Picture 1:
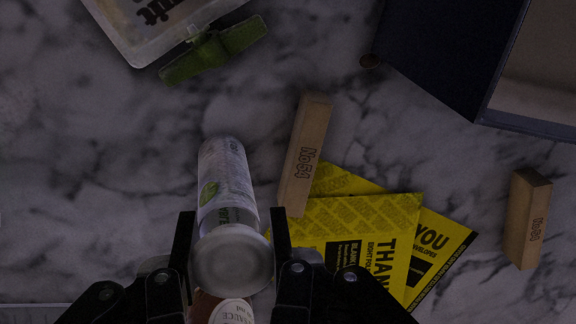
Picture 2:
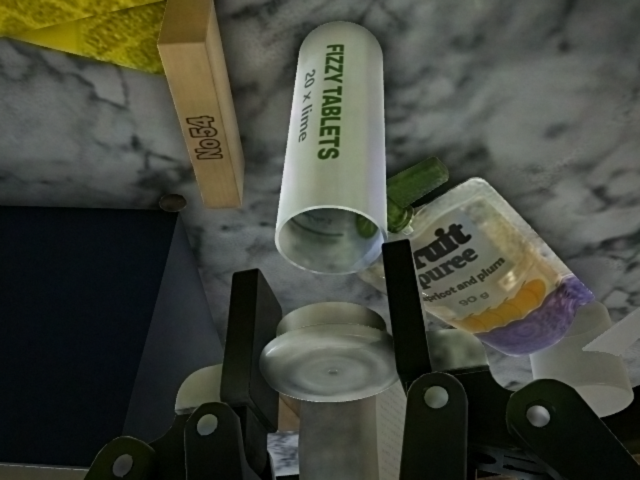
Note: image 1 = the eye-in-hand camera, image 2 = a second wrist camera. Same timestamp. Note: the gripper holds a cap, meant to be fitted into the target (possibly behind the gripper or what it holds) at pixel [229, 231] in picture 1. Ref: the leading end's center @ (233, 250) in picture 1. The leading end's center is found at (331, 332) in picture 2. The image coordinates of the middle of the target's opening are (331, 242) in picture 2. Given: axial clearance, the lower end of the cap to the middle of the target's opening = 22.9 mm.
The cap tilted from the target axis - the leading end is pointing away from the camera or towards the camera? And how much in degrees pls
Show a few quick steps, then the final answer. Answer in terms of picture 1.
If it were straight, the cap would be seen about 38° from end-on
It's seen about 38° from end-on
Its tail end leans 38 - 38 = 0°
Final answer: 0°
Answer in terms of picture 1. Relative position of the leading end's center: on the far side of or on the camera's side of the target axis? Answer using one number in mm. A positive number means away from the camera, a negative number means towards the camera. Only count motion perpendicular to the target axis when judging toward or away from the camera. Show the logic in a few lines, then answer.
Picture 1: leading end at (233, 250), target at (229, 231)
Picture 2: leading end at (331, 332), target at (331, 242)
Let g be the gap along the axis, d the offset away from picture 1's camera, and s the offset to the right in picture 1
s ≈ 0.9 mm
In picture 1 it looks 7.9 mm out along the axis: 0.59 g + 0.81 d = 7.9
In picture 2 it looks 22.3 mm out along the axis: 0.79 g - 0.59 d + 0.18 s = 22.3
Solving: g = 22.9 mm, d = -6.9 mm
Final answer: -6.9
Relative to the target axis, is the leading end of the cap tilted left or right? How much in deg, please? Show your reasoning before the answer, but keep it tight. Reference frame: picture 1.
Leading end at (233, 250)
10 mm back along its center line: (233, 265)
If it were straight, that would be at (234, 265)
The difference has a component of 1.9 px left
At about 2.51 px/mm, that's 1.9 / 2.51 = 0.8 mm
Its tail end leans asin(0.8 / 10) = 5° that way, so its leading end points right
Final answer: 5° right
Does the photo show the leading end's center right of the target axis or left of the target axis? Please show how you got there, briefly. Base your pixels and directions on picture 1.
Leading end at (233, 250), target at (229, 231)
Gap along the axis ≈ 22.9 mm
Pushed straight in, it lands at (230, 219)
Its miss has a component of 1.9 px right
Scale that way ≈ 2.15 px/mm
Offset = 1.9 / 2.15 = 0.9 mm
Final answer: right
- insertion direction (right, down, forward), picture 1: [-0.17, -0.46, 0.87]
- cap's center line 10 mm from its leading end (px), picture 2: (333, 368)
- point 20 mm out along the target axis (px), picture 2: (327, 307)
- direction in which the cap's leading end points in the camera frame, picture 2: [-0.02, -0.77, 0.63]
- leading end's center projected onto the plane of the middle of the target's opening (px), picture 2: (334, 258)
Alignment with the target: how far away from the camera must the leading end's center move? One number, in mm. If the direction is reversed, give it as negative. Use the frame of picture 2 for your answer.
-6.9
